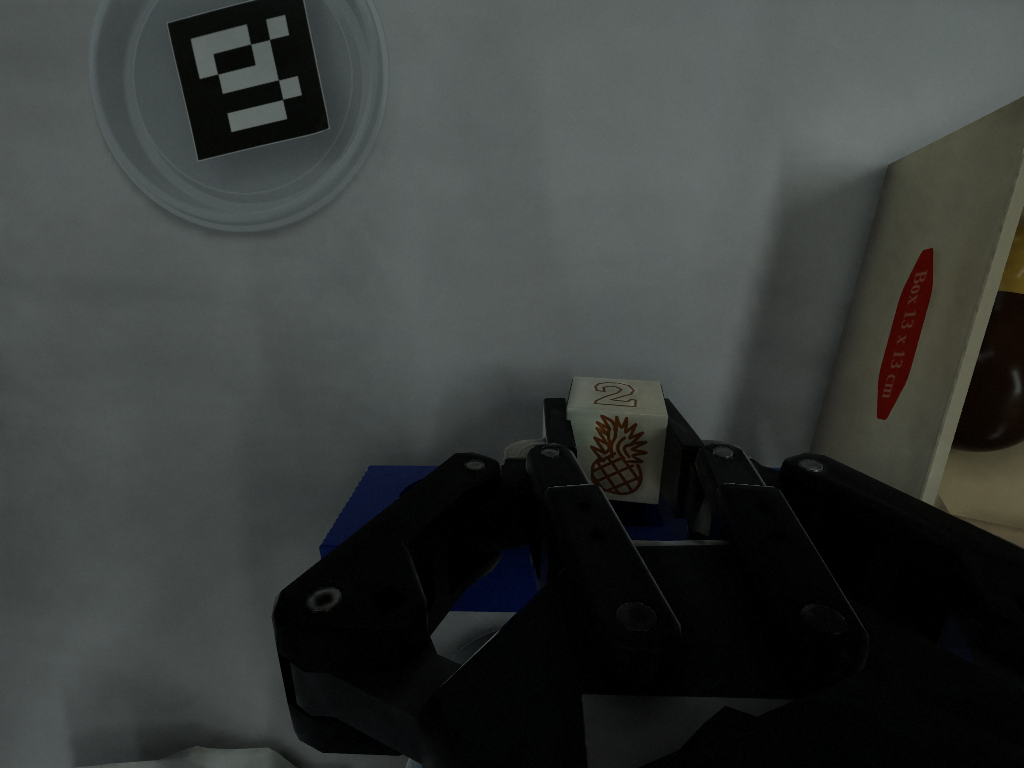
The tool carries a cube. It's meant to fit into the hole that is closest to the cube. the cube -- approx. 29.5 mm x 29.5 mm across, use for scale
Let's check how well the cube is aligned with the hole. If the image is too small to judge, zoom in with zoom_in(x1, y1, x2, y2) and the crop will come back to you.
zoom_in(510, 340, 700, 530)
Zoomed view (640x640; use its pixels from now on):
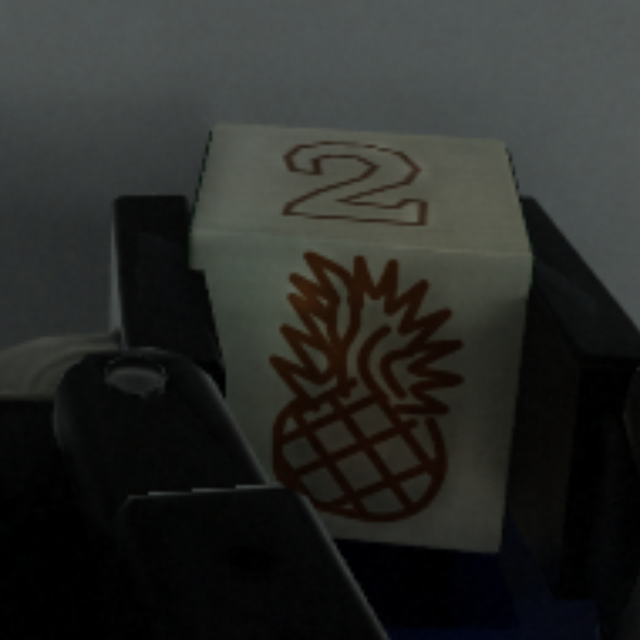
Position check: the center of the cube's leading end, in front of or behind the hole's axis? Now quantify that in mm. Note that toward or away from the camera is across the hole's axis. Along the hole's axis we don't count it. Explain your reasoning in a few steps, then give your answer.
Leading end at [337, 459], hole at [332, 534]
Gap along the axis ≈ 7.1 mm
Pushed straight in, it lands at [334, 520]
Its miss has a component of 13.5 px away from the viewer
Scale that way ≈ 5.46 px/mm
Offset = 13.5 / 5.46 = 2.5 mm
=> 2.5 mm behind
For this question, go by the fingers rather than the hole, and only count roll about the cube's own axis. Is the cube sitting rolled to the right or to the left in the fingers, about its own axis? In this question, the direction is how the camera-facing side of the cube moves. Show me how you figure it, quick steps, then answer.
Across its leading end, its midline runs from [188, 445] to [491, 473]
Square in the fingers, that would run from [188, 458] to [486, 459]
So it's rolled about 10° to the left
=> left
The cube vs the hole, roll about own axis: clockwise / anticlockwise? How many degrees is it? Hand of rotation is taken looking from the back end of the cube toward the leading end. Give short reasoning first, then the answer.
Across its leading end, its midline runs from [188, 445] to [491, 473]
Matched to the hole, that would run from [187, 455] to [487, 462]
So it's rolled about 8° clockwise
=> 8° clockwise
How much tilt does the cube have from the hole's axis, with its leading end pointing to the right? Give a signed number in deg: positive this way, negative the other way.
-1
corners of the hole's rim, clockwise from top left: [171, 454], [456, 456], [523, 628], [186, 625]
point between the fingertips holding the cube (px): [315, 288]
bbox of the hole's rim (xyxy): [171, 454, 523, 628]
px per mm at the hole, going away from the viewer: 5.5
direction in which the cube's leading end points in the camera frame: [0.00, 0.94, 0.35]
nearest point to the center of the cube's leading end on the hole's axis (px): [335, 471]
